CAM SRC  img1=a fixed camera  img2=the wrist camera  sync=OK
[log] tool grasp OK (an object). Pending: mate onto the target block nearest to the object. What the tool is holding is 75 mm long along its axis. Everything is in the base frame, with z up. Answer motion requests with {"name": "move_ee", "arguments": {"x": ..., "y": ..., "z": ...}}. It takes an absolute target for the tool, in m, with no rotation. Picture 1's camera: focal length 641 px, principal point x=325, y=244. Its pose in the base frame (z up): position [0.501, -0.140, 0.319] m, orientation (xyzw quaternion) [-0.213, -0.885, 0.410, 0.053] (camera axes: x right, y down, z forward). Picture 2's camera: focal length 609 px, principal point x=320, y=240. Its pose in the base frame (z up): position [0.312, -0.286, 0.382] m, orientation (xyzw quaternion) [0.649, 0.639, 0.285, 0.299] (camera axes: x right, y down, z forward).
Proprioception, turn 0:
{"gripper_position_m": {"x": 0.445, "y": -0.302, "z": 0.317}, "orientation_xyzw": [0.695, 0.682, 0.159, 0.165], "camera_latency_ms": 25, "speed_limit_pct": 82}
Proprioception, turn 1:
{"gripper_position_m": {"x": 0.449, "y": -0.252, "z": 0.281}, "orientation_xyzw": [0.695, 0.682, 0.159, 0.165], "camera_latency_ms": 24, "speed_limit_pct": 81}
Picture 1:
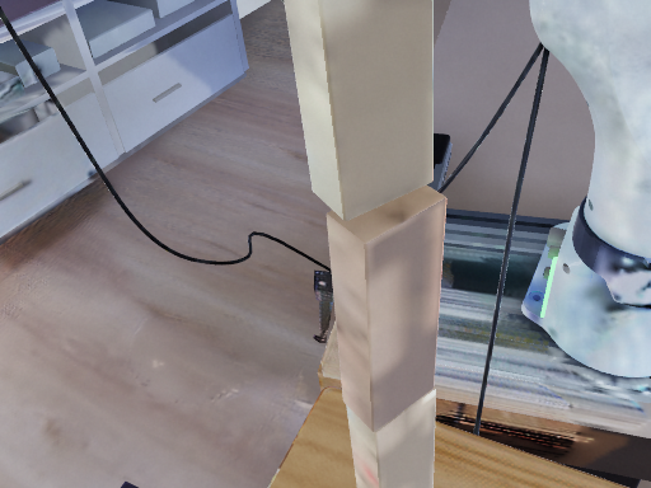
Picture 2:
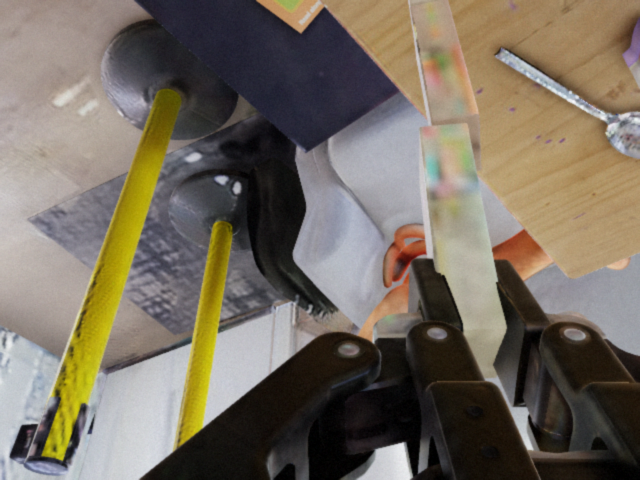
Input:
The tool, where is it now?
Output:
{"x": 0.449, "y": -0.252, "z": 0.281}
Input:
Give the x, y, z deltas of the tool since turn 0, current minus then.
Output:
{"x": 0.004, "y": 0.050, "z": -0.036}
